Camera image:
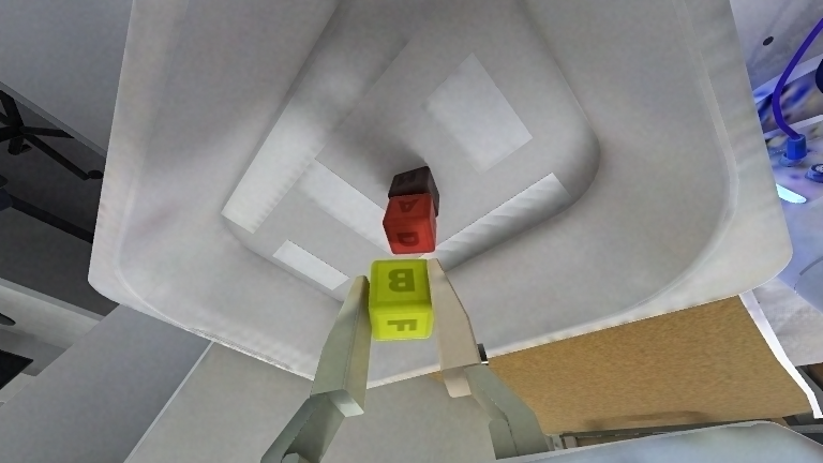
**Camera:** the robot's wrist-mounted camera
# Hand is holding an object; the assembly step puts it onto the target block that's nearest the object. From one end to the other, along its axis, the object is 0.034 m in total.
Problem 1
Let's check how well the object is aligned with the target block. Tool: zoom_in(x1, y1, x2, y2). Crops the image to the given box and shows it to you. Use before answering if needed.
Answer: zoom_in(290, 190, 480, 380)
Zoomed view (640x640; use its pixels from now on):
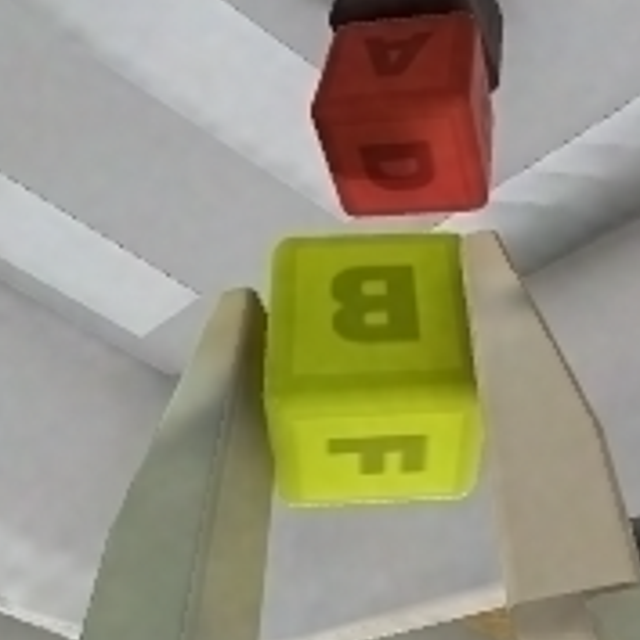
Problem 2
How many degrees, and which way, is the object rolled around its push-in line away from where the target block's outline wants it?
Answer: 13° clockwise.
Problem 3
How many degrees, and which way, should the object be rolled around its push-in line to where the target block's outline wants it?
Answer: 13° counterclockwise.
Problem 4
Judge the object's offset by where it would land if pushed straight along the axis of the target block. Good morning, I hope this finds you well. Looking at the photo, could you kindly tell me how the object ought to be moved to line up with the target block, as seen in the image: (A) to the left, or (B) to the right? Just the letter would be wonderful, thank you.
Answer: B
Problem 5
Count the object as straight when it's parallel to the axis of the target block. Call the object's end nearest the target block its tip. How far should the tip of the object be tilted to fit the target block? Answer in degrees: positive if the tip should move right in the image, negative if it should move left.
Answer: +10°
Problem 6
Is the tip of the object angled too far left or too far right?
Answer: Too far left
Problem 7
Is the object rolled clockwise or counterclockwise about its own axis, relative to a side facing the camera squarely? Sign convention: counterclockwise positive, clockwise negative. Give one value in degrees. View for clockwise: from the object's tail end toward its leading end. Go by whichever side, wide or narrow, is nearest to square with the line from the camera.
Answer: -2
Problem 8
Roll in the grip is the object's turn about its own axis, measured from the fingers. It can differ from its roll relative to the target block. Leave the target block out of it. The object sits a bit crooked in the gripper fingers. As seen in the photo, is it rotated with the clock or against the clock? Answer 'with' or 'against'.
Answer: with
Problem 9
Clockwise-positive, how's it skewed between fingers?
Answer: +17°
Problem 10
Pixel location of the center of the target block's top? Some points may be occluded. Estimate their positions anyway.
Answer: (400, 166)
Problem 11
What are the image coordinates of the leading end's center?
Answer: (370, 287)
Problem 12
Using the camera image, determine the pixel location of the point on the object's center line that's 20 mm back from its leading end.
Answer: (374, 380)
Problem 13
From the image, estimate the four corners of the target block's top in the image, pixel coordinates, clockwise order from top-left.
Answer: (309, 115), (463, 102), (485, 214), (346, 222)
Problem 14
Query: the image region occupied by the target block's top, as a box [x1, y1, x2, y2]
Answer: [309, 102, 485, 222]
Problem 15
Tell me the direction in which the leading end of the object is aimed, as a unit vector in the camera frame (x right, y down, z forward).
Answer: [-0.07, -0.66, 0.75]
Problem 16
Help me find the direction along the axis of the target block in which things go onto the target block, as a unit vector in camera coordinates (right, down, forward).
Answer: [0.11, -0.66, 0.75]
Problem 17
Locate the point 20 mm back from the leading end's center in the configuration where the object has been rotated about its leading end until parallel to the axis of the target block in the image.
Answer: (353, 379)
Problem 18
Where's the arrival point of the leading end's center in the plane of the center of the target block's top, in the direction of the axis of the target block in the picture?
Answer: (392, 167)
